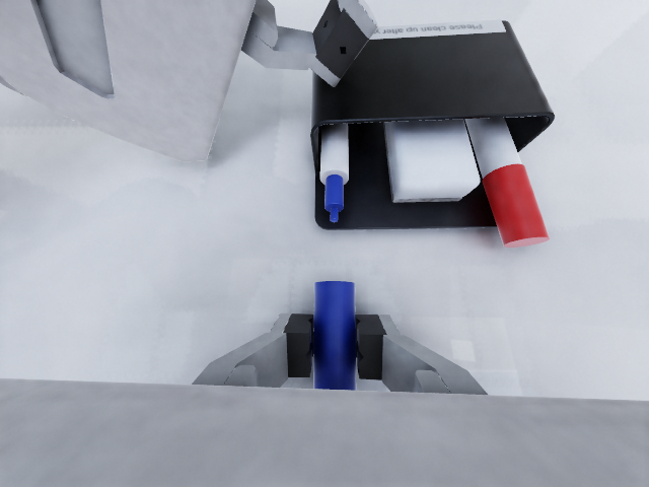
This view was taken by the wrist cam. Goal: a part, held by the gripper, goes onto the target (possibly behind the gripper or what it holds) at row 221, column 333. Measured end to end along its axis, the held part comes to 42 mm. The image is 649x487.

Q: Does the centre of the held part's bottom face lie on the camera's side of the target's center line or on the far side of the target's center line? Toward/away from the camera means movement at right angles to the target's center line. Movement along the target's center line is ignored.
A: camera's side
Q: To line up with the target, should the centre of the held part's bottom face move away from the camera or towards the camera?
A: away
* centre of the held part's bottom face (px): (334, 283)
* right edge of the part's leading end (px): (354, 283)
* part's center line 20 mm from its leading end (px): (334, 330)
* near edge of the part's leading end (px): (334, 280)
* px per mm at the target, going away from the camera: 0.7
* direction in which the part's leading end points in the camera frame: [0.01, -0.95, 0.31]
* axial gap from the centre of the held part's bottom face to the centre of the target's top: 35.5 mm
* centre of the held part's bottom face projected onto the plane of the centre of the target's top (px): (333, 214)
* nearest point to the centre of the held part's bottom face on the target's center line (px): (334, 285)
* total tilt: 0 degrees
